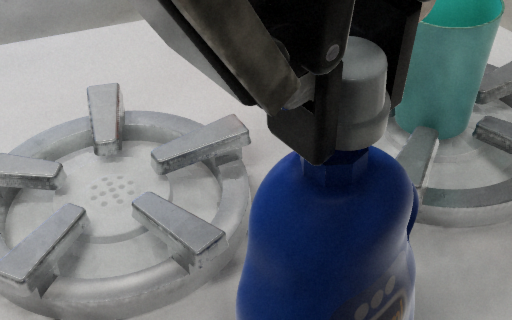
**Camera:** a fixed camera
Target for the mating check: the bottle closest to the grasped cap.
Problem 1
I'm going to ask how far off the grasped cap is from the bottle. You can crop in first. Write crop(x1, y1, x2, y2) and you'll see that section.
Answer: crop(250, 30, 420, 200)
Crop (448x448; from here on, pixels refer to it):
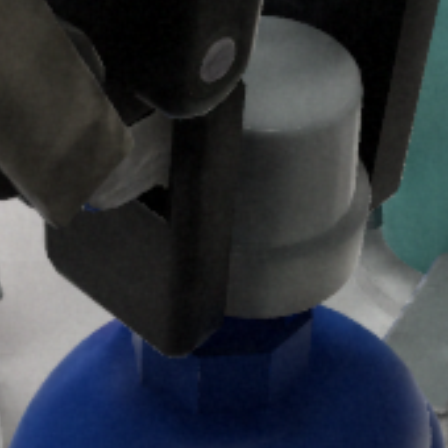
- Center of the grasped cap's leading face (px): (245, 238)
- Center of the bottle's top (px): (222, 300)
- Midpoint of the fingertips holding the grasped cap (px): (222, 230)
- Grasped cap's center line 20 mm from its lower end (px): (264, 97)
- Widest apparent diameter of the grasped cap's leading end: 229 px
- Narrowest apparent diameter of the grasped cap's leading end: 157 px
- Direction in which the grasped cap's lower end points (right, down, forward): [-0.01, 0.68, 0.73]
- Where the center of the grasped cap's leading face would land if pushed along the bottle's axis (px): (244, 266)
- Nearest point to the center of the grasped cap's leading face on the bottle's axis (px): (223, 272)
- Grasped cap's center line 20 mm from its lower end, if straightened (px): (255, 84)
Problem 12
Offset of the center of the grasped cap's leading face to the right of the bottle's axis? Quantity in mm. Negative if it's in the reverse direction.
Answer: 2.2
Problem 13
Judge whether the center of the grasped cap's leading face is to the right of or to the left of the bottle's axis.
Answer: Right
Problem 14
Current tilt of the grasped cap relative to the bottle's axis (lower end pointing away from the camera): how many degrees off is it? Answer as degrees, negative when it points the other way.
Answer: 6
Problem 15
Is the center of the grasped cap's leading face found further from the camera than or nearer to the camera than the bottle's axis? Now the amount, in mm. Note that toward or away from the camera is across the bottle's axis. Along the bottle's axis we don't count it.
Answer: Further, 6.2 mm
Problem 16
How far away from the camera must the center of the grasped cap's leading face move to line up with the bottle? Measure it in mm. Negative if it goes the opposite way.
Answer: -6.2
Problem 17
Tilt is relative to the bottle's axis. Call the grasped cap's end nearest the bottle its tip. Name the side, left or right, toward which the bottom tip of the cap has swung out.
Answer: left
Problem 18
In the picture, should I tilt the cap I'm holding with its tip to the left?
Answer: No
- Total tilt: 7°
